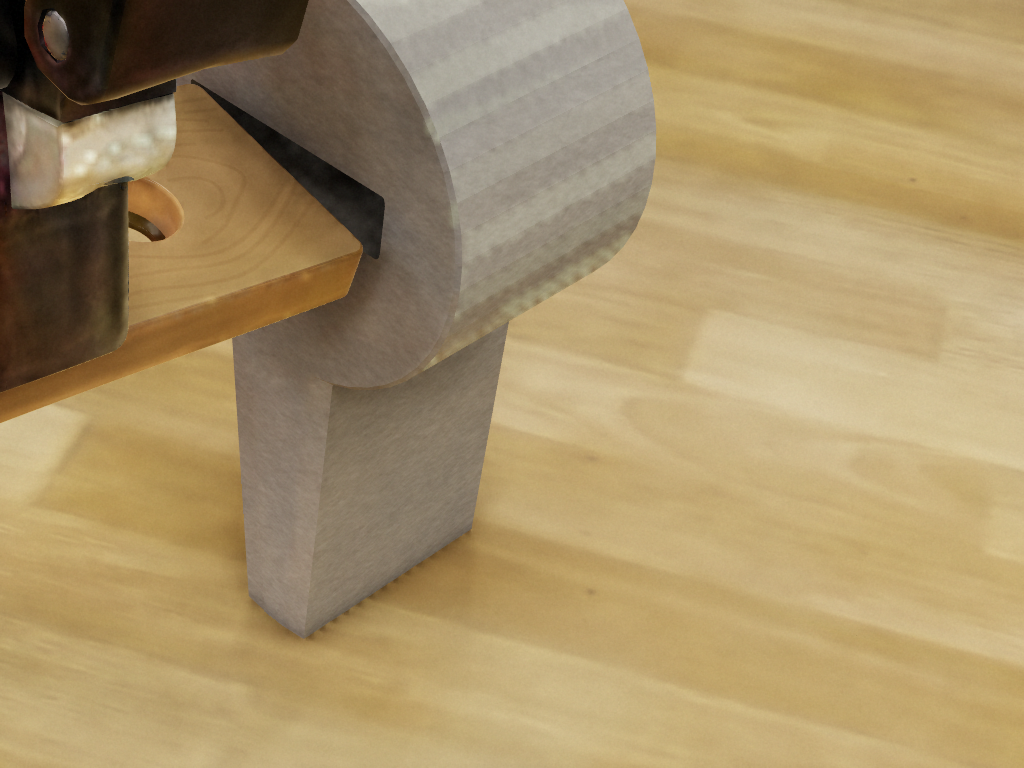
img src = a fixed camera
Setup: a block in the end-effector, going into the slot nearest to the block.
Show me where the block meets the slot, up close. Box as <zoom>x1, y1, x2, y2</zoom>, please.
<zoom>50, 0, 540, 490</zoom>
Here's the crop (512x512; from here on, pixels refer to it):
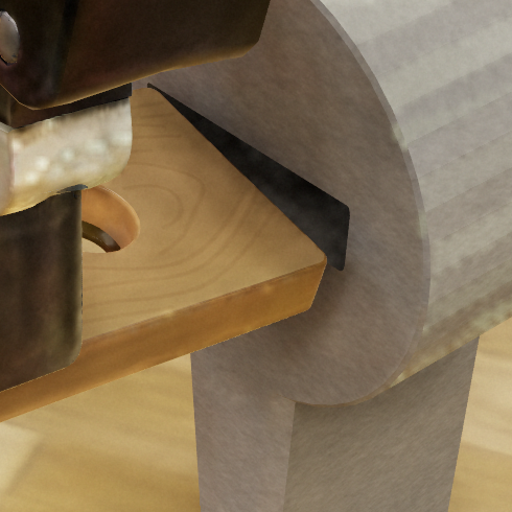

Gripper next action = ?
Swing the block's tail end 7° down in the image and 4° away from the camera, pivoting on its leading end. Twist it 11° counterclockwise, as seen from its tail end. Move the block 1 mm up in the image and 3 mm away from the camera. Then slide it straight in.

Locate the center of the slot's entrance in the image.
(242, 175)

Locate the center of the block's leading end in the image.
(235, 191)

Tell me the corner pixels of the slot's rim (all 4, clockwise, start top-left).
(143, 79), (350, 207), (346, 276), (144, 146)

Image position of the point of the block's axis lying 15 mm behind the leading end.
(150, 217)

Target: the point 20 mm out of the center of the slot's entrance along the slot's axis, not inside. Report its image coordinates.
(132, 228)

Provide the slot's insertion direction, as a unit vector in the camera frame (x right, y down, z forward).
[0.68, -0.42, 0.60]

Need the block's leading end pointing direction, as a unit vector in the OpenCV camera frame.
[0.68, -0.29, 0.67]

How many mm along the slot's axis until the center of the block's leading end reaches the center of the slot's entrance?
4 mm

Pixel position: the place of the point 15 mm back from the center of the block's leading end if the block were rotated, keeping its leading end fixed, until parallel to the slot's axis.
(151, 231)

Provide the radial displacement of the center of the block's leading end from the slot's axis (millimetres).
3 mm
